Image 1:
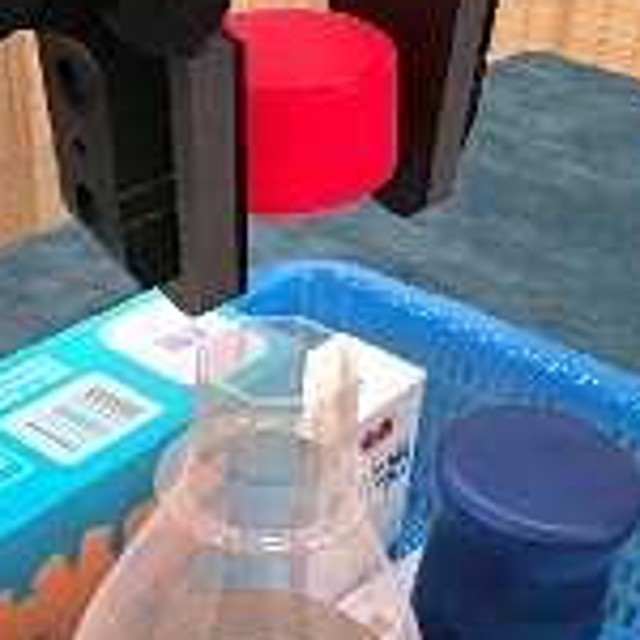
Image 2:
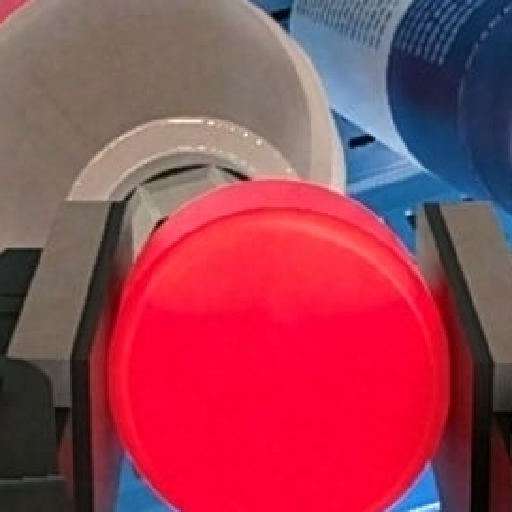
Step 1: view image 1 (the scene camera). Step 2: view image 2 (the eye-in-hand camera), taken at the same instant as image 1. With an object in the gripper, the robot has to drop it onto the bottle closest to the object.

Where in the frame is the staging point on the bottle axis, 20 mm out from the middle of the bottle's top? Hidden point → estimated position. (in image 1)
(291, 229)

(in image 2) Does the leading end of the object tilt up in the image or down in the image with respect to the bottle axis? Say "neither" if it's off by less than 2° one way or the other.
neither

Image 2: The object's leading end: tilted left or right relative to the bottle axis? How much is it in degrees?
9° right

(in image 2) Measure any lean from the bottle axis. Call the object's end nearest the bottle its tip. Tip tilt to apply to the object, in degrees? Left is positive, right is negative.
+9°

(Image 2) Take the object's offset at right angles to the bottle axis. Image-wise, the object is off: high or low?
High

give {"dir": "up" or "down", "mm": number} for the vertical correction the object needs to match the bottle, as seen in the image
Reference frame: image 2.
{"dir": "down", "mm": 4}

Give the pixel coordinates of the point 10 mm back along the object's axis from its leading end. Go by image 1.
(280, 94)

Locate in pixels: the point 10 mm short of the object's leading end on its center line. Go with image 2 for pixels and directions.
(277, 360)

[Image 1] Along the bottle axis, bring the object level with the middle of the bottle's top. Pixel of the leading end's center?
(269, 342)

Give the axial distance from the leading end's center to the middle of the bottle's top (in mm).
27

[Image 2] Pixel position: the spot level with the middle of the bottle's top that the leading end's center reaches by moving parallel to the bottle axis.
(225, 257)

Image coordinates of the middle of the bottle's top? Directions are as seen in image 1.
(279, 357)

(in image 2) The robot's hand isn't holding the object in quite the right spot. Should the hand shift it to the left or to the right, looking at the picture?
It should shift it to the left.

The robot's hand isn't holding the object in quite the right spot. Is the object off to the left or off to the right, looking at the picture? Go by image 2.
It's off to the right.

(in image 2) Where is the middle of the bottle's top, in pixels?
(215, 292)

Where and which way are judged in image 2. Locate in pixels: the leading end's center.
(273, 329)

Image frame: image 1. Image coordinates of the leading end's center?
(284, 166)

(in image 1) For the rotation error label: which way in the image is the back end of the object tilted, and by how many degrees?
Left, 8°

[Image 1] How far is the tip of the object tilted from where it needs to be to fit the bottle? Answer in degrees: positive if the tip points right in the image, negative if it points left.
+8°
